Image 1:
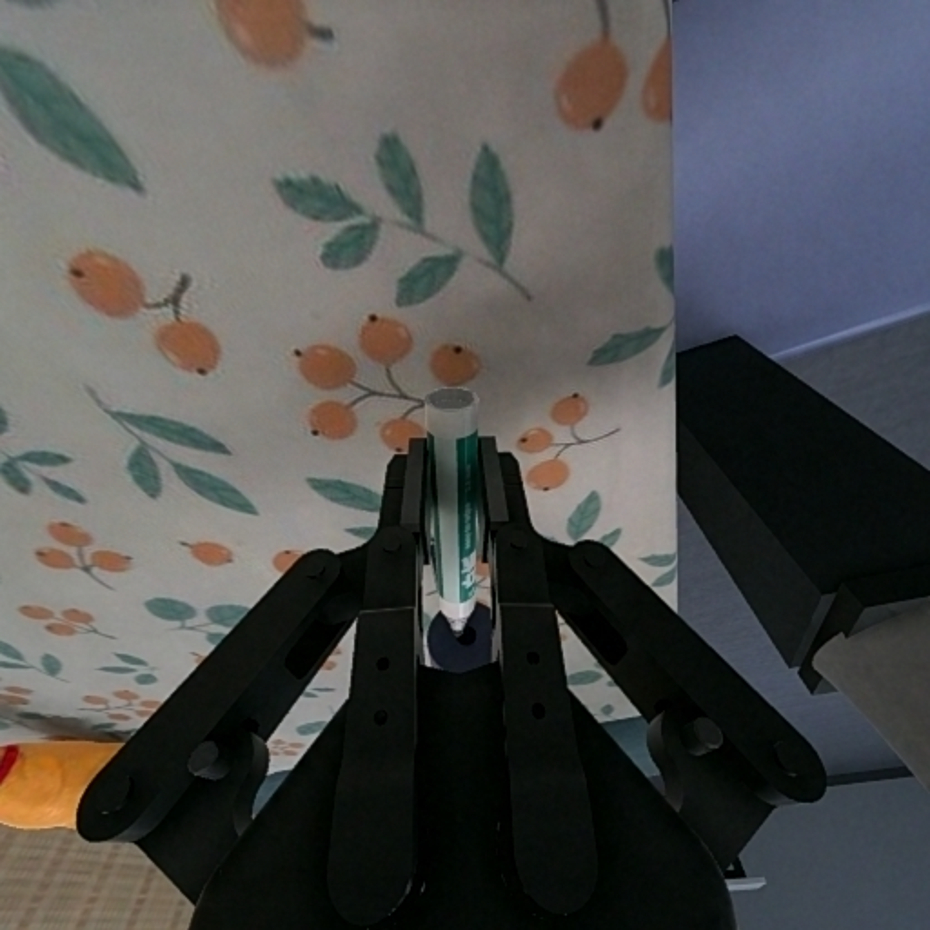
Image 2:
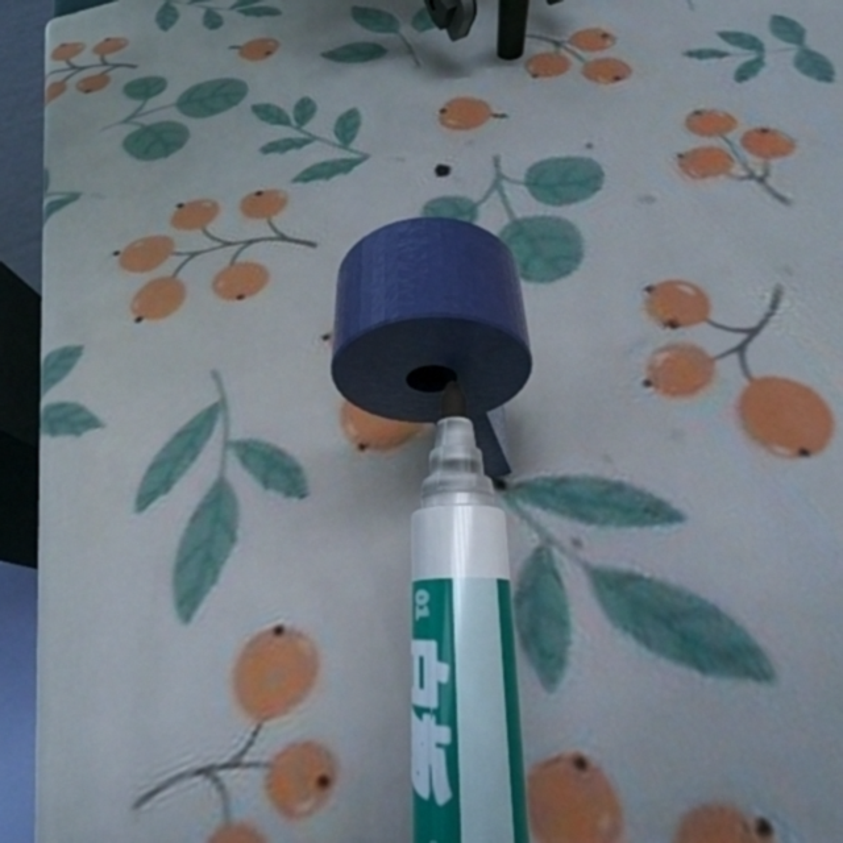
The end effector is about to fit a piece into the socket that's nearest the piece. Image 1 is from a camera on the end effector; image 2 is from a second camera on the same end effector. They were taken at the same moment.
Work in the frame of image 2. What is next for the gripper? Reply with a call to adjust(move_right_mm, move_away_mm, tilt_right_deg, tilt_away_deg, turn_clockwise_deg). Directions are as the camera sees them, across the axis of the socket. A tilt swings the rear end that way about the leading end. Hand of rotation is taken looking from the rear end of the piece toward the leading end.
adjust(-4.1, -0.2, 1, -4, 0)
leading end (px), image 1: (458, 634)
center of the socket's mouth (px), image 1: (466, 635)
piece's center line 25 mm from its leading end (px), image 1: (457, 603)
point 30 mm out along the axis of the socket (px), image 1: (464, 602)
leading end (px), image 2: (452, 383)
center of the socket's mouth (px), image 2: (431, 379)
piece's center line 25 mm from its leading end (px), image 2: (457, 510)
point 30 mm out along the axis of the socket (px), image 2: (438, 531)
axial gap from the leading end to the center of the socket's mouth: 1.0 mm
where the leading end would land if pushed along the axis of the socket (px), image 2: (452, 378)
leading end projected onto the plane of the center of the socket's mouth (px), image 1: (458, 635)
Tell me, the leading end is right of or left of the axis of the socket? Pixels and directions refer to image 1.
left
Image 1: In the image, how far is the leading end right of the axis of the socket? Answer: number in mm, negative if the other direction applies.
-4.1
